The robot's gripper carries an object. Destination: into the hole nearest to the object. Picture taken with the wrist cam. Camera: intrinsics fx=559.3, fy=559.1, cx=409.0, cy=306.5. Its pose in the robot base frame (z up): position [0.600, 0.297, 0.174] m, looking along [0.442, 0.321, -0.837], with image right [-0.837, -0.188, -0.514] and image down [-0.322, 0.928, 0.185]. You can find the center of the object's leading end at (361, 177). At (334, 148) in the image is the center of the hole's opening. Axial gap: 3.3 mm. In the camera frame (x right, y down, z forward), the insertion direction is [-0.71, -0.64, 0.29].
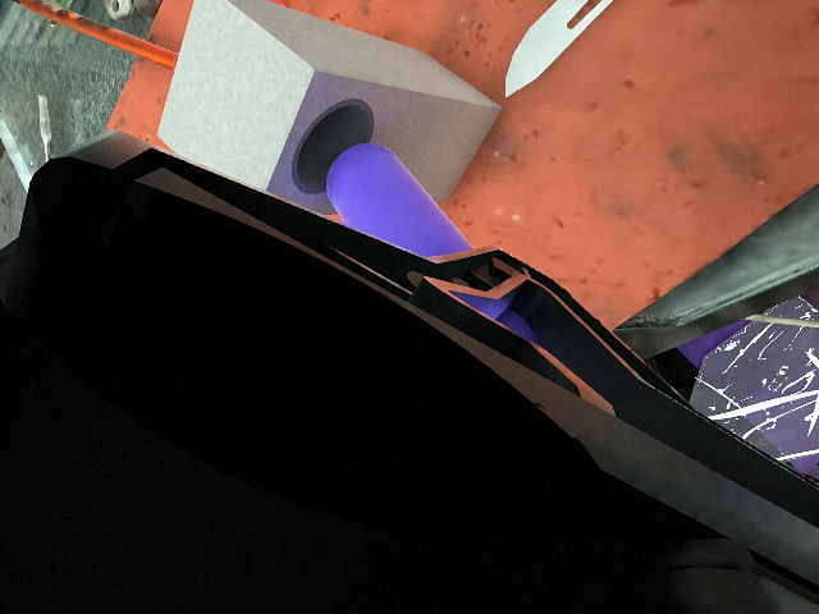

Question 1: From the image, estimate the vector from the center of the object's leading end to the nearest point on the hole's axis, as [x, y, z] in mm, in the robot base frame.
[-1.8, -4.4, 9.6]

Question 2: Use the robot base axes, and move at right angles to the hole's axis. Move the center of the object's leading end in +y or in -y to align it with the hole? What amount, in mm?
-y, 4.4 mm

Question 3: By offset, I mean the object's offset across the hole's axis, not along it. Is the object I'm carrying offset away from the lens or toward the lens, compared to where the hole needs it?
It's offset away from the lens.

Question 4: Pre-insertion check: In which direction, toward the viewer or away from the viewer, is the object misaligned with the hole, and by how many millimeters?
Away from the viewer, 10.7 mm

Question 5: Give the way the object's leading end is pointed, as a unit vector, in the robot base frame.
[0.84, -0.32, -0.44]

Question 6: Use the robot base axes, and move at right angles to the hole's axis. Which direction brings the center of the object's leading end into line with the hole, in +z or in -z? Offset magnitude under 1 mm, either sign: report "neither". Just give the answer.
+z

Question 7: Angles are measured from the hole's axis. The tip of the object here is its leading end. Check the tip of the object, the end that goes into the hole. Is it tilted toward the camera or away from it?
Away from it

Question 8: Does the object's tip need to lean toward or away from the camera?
It needs to lean toward the camera.

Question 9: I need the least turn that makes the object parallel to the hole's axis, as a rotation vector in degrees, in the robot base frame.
[-10, -24, -1]
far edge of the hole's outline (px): (353, 164)
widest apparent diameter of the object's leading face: 79 px
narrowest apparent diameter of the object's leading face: 64 px
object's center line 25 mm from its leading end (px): (407, 239)
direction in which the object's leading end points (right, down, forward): [-0.42, -0.65, 0.64]
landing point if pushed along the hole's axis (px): (352, 168)
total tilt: 25.9°
